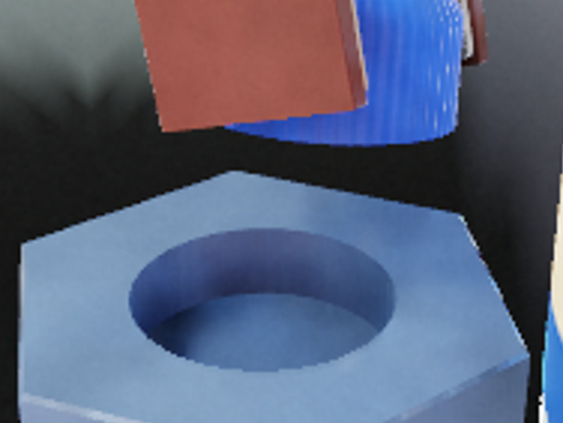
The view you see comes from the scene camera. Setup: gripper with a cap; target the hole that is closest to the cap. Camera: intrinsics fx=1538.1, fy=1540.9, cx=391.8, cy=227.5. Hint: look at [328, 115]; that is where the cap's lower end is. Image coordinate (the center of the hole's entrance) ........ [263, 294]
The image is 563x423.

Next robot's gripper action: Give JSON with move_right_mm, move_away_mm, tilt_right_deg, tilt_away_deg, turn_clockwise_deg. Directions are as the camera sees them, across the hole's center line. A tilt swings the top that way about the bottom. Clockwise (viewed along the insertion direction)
{"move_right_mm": -7.5, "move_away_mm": -13.4, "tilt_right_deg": -2, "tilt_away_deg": -14, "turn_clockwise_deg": 0}

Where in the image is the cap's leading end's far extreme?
[325, 91]

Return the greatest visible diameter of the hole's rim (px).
267 px

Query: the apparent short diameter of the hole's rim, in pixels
142 px

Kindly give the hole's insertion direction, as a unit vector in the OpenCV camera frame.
[-0.04, 0.87, 0.49]

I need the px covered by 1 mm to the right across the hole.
8.6

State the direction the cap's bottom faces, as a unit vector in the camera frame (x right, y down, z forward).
[-0.07, 0.96, 0.27]

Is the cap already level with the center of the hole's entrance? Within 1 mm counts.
no

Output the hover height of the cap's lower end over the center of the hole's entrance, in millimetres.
17 mm

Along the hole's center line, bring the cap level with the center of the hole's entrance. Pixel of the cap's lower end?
[326, 237]

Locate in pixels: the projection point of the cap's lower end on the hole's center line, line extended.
[263, 167]
